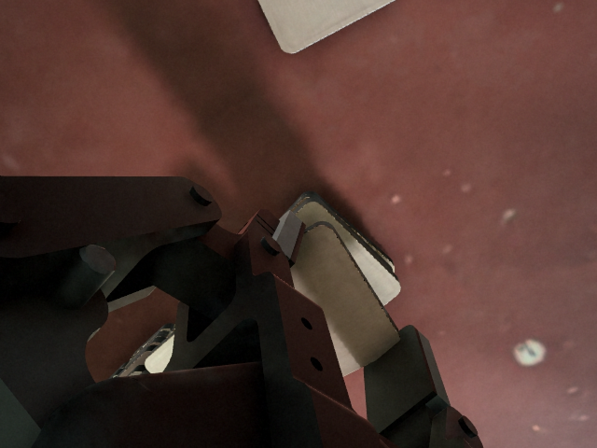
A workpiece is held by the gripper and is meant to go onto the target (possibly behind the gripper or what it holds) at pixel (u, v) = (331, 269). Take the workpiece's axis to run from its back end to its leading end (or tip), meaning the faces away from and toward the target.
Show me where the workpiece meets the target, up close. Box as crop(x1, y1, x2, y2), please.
crop(190, 160, 470, 440)
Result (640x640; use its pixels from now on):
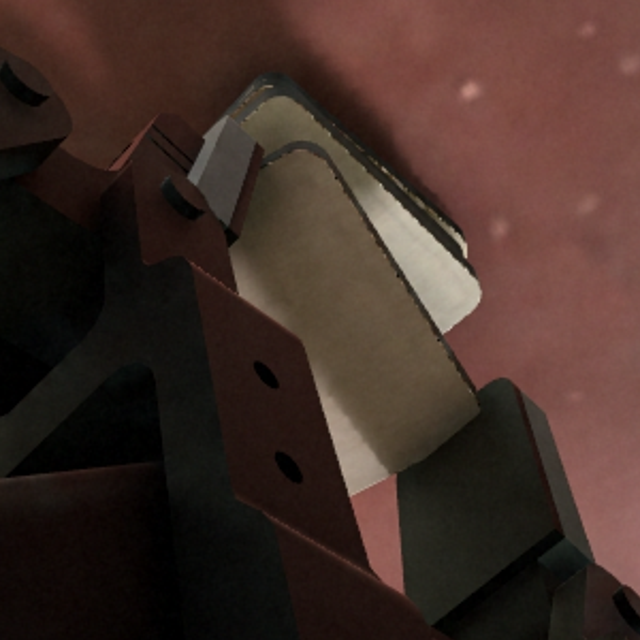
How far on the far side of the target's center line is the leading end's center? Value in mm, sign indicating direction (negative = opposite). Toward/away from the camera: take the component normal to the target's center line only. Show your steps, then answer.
Leading end at x=314, y=320, target at x=322, y=250
Gap along the axis ≈ 22.3 mm
Pushed straight on, it lands at x=319, y=255
Its miss has a component of 4.8 px to the far side
Scale that way ≈ 5.77 px/mm
Offset = 4.8 / 5.77 = 0.8 mm
Final answer: +0.8
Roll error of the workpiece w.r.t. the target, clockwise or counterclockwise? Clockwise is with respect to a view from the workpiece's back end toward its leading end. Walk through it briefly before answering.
Across its leading end, its midline runs from x=229, y=366 to x=403, y=272
Matched to the target, that would run from x=242, y=382 to x=389, y=255
So it's rolled about 13° clockwise
Final answer: Clockwise
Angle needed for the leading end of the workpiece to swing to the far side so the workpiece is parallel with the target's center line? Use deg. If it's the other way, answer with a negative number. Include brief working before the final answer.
If it were straight, the workpiece would be seen about 28° from end-on
It's seen about 25° from end-on
Its back end leans 28 - 25 = 3° to the near side, so its leading end points to the far side
Final answer: -3
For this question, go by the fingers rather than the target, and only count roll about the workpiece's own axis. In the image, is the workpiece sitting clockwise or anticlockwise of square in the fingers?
clockwise
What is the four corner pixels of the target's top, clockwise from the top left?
x=151, y=205, x=281, y=83, x=494, y=295, x=360, y=402
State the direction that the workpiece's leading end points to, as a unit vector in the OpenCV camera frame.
[0.09, -0.27, 0.96]
